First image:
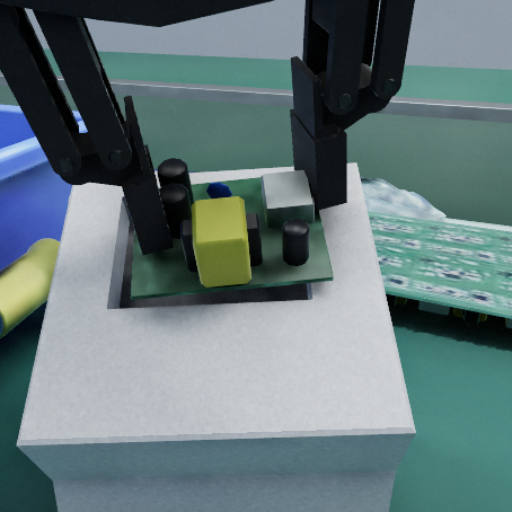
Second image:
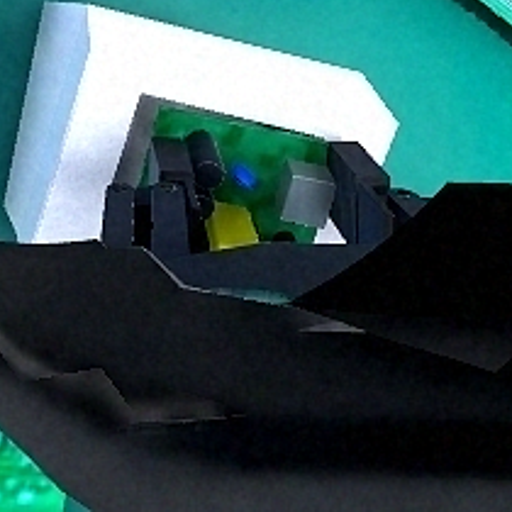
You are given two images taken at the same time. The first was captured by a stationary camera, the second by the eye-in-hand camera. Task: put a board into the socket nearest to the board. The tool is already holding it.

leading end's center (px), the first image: (227, 233)
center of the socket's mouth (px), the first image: (209, 243)
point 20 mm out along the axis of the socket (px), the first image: (201, 189)
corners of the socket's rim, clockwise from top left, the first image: (122, 196), (298, 186), (312, 299), (106, 309)
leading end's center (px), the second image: (233, 186)
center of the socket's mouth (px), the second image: (211, 178)
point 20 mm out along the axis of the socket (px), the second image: (228, 235)
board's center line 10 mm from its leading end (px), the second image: (241, 213)
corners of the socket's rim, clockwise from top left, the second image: (140, 92), (325, 138), (279, 259), (100, 217)
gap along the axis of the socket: 0.25 cm
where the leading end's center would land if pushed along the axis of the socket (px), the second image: (230, 179)
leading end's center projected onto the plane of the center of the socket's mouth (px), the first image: (228, 239)
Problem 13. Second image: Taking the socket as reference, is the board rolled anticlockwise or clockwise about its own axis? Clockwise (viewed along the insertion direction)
anticlockwise
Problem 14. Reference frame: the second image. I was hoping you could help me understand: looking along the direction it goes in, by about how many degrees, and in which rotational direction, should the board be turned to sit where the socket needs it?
2.6° clockwise
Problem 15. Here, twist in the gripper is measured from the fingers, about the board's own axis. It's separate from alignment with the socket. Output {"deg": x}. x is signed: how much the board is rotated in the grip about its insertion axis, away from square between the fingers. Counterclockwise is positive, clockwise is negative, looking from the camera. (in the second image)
{"deg": -11.4}
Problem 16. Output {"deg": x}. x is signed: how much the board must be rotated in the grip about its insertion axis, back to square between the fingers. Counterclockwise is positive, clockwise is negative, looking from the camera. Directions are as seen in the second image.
{"deg": 11.4}
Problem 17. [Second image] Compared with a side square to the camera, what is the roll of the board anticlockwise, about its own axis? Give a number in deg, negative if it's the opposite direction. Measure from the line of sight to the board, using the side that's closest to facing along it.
-30.6
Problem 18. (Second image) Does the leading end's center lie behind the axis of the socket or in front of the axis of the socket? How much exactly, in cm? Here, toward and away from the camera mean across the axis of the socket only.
0.19 cm behind
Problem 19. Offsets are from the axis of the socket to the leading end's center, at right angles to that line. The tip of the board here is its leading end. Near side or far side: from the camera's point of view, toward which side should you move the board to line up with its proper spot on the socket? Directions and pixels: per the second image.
Near side
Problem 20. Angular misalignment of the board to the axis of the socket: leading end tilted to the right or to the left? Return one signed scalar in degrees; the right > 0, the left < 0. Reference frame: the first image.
1.0
